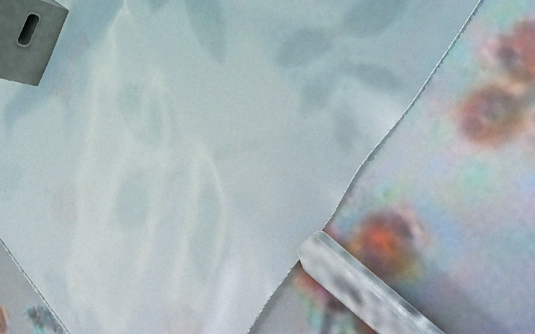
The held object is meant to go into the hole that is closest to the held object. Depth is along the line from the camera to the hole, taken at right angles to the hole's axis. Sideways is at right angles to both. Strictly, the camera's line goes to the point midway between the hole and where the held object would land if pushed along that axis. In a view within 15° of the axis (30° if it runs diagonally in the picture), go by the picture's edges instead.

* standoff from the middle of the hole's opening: 181.7 mm
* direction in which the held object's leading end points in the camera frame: [-0.72, -0.57, 0.39]
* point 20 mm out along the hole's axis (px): (49, 46)

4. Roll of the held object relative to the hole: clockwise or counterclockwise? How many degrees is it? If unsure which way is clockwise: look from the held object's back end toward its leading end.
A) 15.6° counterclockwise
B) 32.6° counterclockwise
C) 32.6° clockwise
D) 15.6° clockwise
A

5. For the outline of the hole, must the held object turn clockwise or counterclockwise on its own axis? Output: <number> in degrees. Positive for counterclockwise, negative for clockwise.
-15.6

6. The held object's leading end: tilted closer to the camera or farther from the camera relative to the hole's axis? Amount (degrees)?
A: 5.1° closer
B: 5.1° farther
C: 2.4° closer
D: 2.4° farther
A

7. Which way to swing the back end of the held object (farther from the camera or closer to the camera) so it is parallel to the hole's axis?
closer

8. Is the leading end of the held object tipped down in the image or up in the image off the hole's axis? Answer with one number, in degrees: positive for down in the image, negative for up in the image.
-1.4

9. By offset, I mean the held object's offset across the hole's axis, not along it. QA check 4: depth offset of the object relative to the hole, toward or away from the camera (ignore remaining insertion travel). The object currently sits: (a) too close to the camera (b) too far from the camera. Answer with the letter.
b
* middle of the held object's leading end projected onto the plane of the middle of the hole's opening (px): (33, 28)
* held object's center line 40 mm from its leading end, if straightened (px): (394, 316)
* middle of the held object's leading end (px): (301, 242)
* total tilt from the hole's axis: 5.3°
